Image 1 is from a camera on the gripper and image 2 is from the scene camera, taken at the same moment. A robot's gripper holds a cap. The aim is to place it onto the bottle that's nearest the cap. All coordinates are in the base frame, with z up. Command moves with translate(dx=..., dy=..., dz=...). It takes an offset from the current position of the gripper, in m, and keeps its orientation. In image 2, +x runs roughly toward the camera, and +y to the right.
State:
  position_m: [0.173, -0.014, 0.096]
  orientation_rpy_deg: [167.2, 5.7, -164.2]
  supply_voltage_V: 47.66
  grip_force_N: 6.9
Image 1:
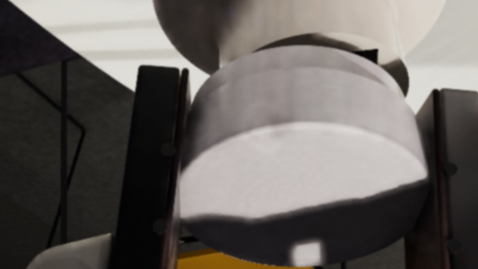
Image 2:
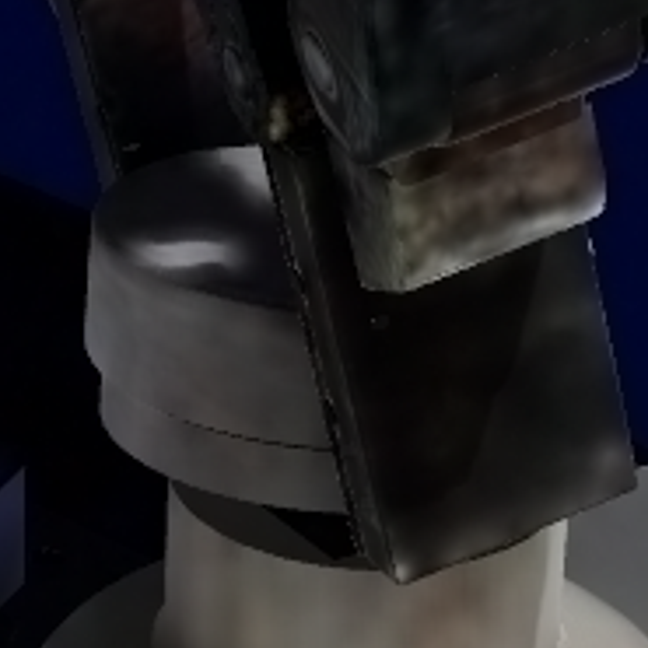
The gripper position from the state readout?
[0.173, -0.014, 0.096]
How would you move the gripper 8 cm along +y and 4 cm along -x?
translate(dx=-0.040, dy=0.080, dz=0.000)
